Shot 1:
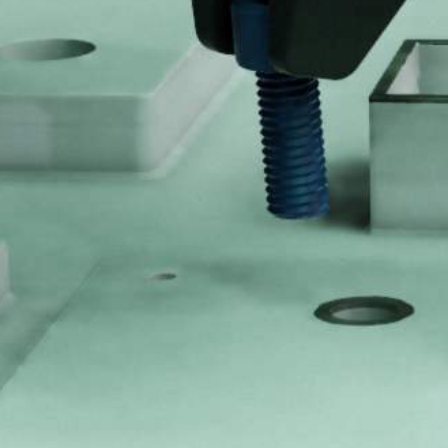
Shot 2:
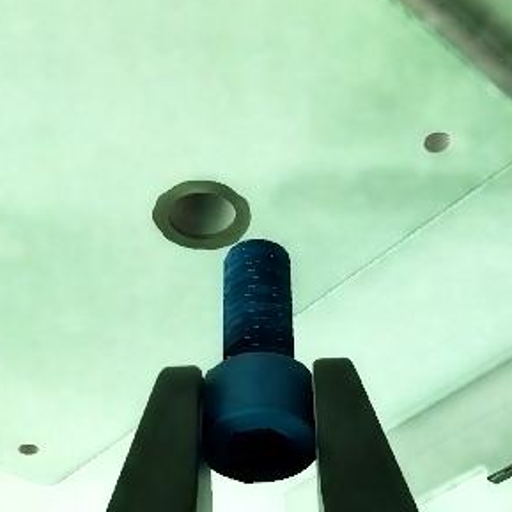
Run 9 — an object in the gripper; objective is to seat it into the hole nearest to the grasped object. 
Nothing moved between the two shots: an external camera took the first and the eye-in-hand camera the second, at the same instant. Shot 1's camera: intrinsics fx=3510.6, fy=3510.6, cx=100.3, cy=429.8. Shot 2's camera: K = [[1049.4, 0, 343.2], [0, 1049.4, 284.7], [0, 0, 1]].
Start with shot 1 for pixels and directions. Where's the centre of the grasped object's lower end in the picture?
(298, 210)

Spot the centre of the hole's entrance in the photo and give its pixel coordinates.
(364, 310)

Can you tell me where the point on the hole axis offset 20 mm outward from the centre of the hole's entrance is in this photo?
(361, 157)

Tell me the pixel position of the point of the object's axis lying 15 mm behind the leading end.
(288, 96)

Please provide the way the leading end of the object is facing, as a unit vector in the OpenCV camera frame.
[0.10, 0.92, 0.37]

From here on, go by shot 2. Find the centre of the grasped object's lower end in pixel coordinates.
(257, 260)

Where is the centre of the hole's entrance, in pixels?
(202, 216)

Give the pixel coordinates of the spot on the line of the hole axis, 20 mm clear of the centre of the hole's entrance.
(202, 337)

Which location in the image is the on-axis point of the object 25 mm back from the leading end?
(260, 427)

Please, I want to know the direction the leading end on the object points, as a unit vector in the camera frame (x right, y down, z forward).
[-0.07, -0.70, 0.71]

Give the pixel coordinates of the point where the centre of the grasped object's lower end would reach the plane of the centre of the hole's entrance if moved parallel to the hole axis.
(253, 186)

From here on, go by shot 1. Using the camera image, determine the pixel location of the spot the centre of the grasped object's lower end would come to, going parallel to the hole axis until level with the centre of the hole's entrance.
(300, 305)

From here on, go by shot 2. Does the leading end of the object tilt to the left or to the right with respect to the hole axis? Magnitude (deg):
Right, 1°

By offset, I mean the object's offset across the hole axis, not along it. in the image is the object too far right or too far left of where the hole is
too far right

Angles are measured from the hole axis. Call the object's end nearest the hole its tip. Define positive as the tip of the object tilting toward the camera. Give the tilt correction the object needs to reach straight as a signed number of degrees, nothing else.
5

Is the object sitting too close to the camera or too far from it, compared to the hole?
Too close

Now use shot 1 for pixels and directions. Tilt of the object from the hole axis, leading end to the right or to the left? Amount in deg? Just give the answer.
Right, 3°

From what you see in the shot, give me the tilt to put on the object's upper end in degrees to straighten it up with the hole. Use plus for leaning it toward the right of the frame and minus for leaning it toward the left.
3°

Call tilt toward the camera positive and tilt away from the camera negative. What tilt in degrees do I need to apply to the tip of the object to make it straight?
+4°

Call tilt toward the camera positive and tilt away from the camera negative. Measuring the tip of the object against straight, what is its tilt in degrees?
-4°
